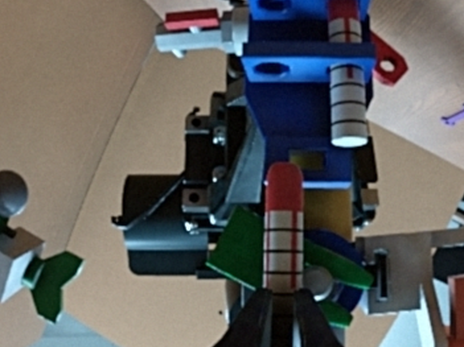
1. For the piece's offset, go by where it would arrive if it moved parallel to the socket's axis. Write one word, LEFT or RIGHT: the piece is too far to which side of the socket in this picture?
RIGHT
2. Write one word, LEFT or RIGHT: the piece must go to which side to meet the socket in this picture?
LEFT
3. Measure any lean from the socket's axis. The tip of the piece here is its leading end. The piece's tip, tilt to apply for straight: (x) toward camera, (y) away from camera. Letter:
x
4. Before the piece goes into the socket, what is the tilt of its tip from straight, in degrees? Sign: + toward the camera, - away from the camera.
-4°
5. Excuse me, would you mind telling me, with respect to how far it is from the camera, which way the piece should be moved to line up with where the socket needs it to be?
Farther from the camera
